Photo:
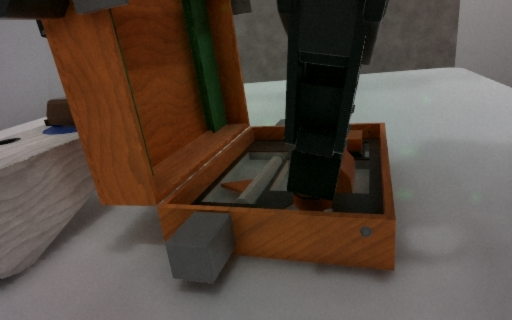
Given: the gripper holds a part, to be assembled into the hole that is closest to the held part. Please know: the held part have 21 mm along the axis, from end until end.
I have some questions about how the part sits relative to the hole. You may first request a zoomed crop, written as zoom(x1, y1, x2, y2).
zoom(270, 170, 370, 270)
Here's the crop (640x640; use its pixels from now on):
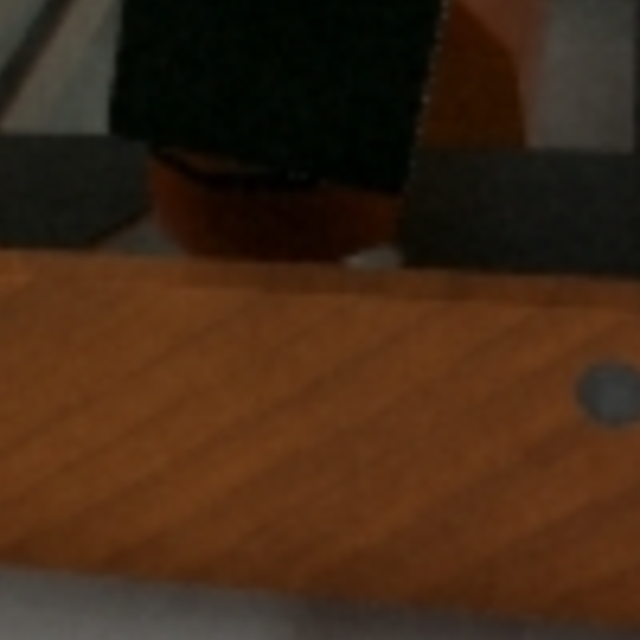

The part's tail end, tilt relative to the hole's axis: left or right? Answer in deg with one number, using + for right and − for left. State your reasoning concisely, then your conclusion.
Lower end at (279, 222)
10 mm back along its center line: (269, 79)
If it were straight, that would be at (270, 80)
The difference has a component of 0.9 px left
At about 16.12 px/mm, that's 0.9 / 16.12 = 0.1 mm
Its tail end leans asin(0.1 / 10) = 1° that way, so its lower end points right
Final answer: -1

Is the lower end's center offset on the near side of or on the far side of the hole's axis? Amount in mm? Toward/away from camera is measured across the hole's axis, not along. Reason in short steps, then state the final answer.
Lower end at (279, 222), hole at (244, 249)
Gap along the axis ≈ 1.0 mm
Pushed straight in, it lands at (280, 236)
Its miss has a component of 11.5 px to the far side
Scale that way ≈ 7.47 px/mm
Offset = 11.5 / 7.47 = 1.5 mm
Final answer: Far side, 1.5 mm

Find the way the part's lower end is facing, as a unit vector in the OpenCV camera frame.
[0.12, 0.94, 0.33]

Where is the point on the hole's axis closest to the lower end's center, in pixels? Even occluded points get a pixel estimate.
(243, 235)

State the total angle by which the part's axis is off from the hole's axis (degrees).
1°

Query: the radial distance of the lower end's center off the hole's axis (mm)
2.8 mm
